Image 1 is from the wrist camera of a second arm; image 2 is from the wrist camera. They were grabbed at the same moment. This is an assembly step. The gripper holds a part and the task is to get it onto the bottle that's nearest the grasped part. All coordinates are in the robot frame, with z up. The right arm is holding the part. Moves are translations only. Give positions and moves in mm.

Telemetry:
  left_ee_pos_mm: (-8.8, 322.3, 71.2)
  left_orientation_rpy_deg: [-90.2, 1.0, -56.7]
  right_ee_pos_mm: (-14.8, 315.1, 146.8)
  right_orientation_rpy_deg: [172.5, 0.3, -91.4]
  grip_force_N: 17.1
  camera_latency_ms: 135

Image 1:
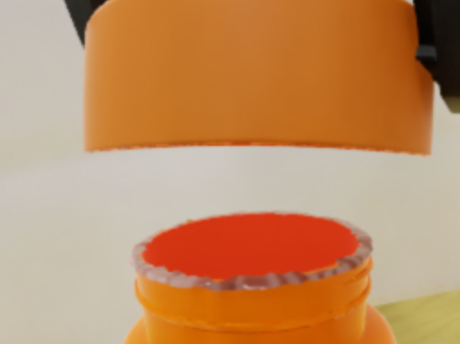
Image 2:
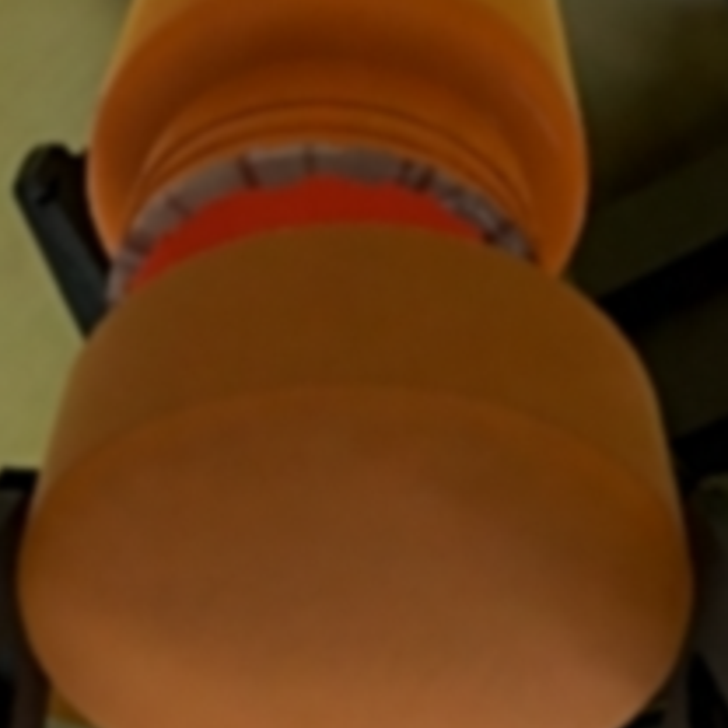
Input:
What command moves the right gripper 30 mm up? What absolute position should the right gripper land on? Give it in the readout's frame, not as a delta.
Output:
(-14.8, 315.1, 176.8)
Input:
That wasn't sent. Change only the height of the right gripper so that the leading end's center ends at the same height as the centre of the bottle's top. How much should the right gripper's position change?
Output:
(0.0, 0.0, -15.3)
